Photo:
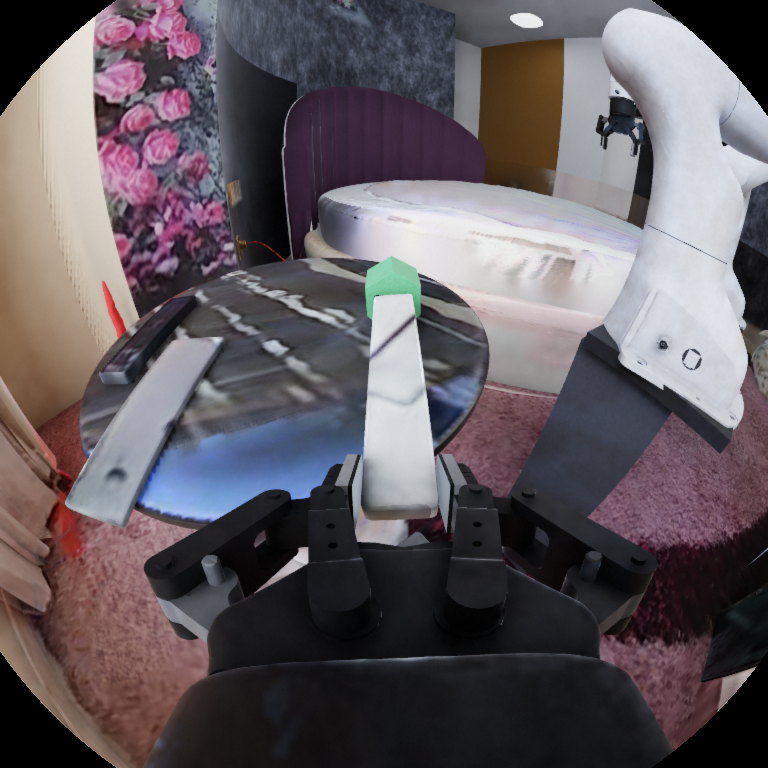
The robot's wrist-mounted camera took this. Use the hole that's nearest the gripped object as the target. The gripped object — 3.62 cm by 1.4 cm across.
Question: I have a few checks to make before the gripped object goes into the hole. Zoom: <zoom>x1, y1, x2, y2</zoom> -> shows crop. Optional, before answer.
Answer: <zoom>340, 250, 470, 380</zoom>
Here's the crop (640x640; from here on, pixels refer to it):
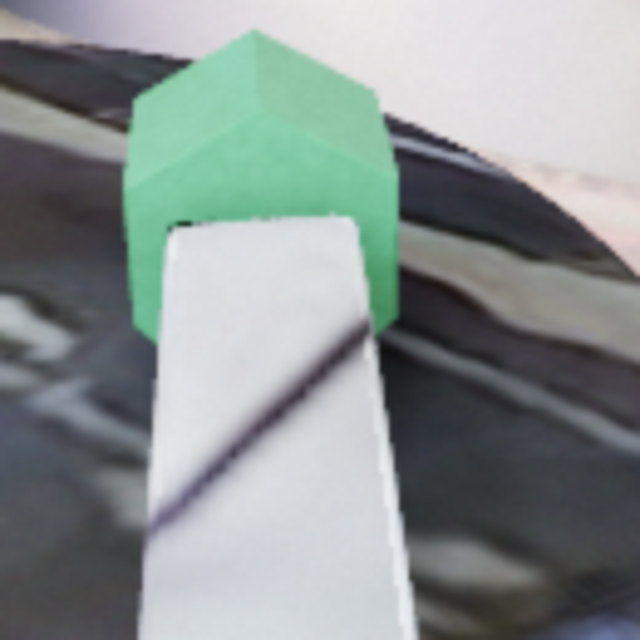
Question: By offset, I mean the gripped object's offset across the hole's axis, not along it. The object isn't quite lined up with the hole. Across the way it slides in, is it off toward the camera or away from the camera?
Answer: toward
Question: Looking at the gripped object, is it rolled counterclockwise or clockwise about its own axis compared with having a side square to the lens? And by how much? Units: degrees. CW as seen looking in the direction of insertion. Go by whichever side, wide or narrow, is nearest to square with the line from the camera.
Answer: counterclockwise, 2°
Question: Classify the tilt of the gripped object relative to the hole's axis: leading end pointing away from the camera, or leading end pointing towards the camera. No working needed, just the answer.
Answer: towards
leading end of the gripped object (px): (263, 247)
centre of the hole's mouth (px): (263, 254)
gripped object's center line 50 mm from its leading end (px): (268, 382)
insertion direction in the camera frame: [0.00, -0.64, 0.77]
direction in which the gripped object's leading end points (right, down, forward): [0.01, -0.66, 0.75]
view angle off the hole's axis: 25°
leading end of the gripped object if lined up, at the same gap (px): (264, 260)
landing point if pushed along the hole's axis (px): (263, 241)
